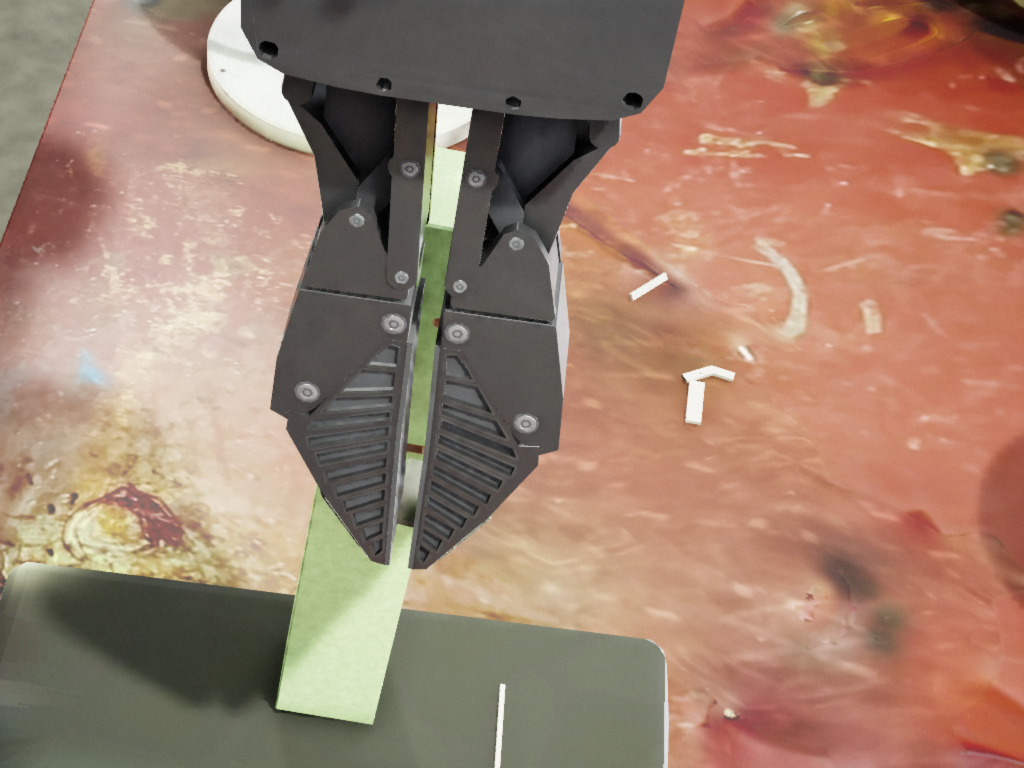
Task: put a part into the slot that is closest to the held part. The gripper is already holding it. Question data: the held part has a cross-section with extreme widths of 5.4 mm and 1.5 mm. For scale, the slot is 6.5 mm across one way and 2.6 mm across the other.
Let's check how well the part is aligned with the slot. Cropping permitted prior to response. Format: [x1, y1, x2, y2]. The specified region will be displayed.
[310, 410, 500, 600]
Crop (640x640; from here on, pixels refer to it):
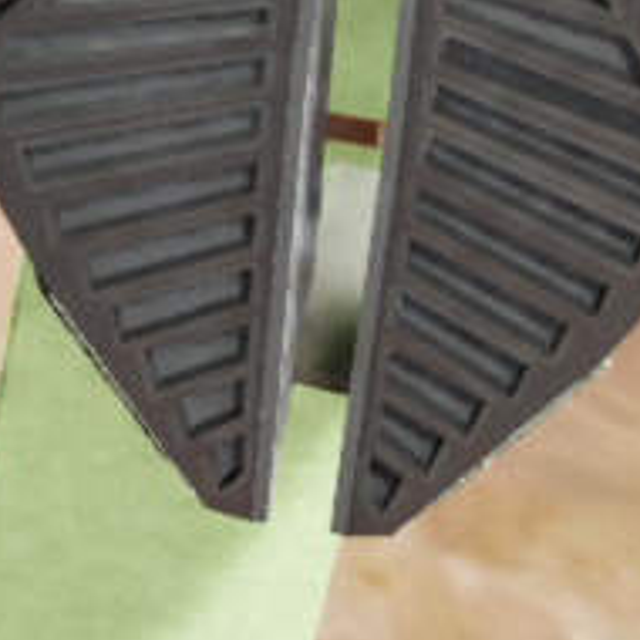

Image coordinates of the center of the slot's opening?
(336, 127)

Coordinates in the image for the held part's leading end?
(364, 177)

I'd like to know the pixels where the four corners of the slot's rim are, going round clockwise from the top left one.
(296, 107), (381, 123), (376, 146), (291, 131)

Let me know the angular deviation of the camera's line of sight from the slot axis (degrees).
46 degrees

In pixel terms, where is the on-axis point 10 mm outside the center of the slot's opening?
(323, 223)

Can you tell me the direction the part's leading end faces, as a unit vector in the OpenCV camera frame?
[0.04, -0.37, 0.93]

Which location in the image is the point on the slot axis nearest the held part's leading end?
(331, 166)

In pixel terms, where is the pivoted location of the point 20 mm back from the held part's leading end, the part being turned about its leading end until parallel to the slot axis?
(340, 374)

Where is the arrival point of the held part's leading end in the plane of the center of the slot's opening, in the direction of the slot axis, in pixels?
(369, 137)

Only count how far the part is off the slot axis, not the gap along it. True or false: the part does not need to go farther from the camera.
True

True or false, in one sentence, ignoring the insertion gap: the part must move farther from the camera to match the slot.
False, it must not move farther from the camera.

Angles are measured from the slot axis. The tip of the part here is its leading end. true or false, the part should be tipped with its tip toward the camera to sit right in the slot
true

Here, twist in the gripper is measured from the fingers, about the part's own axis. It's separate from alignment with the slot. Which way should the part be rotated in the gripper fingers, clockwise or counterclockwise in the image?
Counterclockwise

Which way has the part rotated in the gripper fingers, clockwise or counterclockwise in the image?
Clockwise

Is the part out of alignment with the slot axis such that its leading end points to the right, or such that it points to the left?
right

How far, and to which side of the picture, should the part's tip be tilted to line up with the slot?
2° to the left

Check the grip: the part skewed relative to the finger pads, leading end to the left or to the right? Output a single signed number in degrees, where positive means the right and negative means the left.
0

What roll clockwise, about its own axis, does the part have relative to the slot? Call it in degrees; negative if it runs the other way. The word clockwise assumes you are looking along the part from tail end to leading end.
2

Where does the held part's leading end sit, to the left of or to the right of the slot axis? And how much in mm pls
right, 2.6 mm

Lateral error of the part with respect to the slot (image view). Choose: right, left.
Right
